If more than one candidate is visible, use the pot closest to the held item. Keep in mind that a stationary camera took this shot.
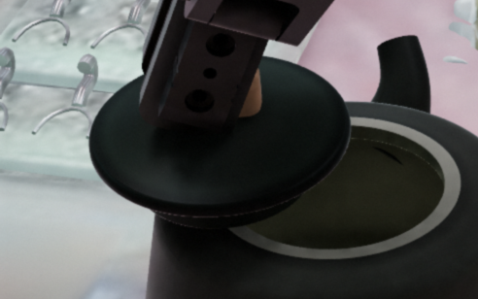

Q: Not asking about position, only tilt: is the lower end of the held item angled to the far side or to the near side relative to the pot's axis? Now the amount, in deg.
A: Far side, 3°

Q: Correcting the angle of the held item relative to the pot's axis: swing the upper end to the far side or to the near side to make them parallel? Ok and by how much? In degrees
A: Far side, 3°

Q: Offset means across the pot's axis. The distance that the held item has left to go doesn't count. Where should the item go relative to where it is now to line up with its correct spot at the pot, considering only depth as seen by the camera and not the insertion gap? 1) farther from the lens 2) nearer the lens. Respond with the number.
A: 2

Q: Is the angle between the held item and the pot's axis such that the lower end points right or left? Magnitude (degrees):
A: Right, 1°

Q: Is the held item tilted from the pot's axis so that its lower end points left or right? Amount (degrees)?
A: Right, 1°

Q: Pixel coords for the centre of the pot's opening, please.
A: (335, 184)

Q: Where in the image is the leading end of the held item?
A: (224, 172)

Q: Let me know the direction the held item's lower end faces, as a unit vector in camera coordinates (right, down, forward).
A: [0.06, 0.81, 0.58]

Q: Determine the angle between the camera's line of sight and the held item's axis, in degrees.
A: 53°

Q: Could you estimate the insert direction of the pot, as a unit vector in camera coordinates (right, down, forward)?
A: [0.05, 0.84, 0.54]

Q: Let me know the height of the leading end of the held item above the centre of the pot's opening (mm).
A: 3.1 mm

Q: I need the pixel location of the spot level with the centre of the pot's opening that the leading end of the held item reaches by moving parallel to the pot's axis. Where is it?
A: (225, 183)

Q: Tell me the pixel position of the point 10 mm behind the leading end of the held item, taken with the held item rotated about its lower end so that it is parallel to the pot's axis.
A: (221, 136)

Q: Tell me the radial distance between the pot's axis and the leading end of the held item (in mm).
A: 25.8 mm

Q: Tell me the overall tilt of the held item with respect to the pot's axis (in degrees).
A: 3°
